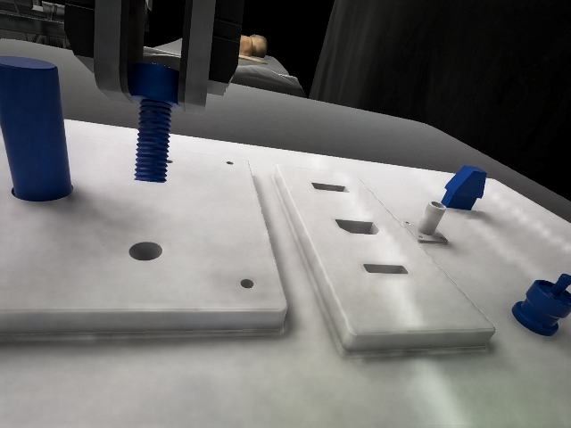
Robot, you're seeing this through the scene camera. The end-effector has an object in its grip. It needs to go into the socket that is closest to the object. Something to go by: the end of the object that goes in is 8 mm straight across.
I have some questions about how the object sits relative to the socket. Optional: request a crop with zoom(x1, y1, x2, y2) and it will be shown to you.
zoom(0, 10, 280, 290)
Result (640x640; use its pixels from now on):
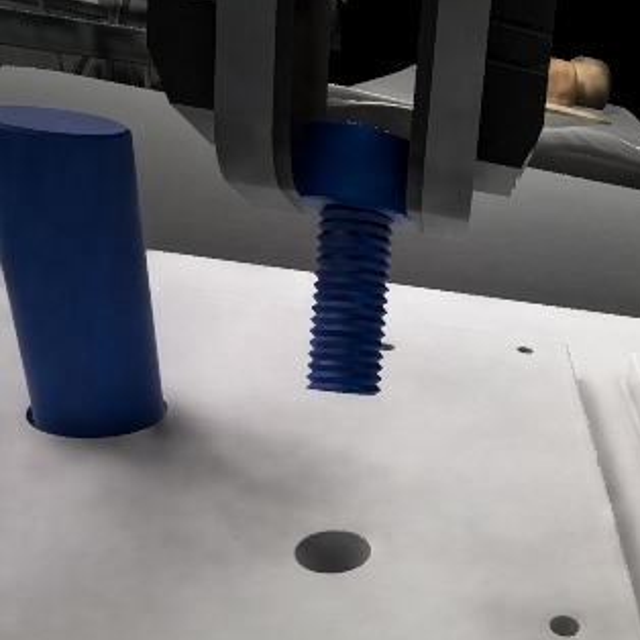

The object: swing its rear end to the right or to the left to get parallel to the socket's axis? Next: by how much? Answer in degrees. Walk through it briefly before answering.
Bottom at (343, 392)
20 mm back along its center line: (357, 215)
If it were straight, that would be at (345, 216)
The difference has a component of 13.0 px to the right
At about 10.1 px/mm, that's 13.0 / 10.1 = 1.3 mm
Its rear end leans asin(1.3 / 20) = 4° that way, so its bottom points to the left
So: 4° left

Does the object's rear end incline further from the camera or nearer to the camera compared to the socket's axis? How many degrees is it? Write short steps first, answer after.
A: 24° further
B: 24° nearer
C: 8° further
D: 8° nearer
If it were straight, the object would be seen about 64° from end-on
It's seen about 88° from end-on
Its rear end leans 88 - 64 = 24° further from the camera, so its bottom points nearer to the camera
So: A

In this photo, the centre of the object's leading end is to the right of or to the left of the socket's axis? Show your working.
Bottom at (343, 392), socket at (333, 550)
Gap along the axis ≈ 23.0 mm
Pushed straight in, it lands at (341, 551)
Its miss has a component of 8.2 px to the right
Scale that way ≈ 8.36 px/mm
Offset = 8.2 / 8.36 = 1.0 mm
So: Right

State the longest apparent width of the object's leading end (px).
76

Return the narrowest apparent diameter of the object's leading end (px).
3

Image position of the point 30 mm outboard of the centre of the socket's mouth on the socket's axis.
(334, 333)

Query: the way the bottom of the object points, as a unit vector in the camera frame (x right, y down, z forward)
[-0.12, 0.99, 0.09]

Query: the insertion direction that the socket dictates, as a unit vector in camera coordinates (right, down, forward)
[-0.21, 0.85, 0.48]

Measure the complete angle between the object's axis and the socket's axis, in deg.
24
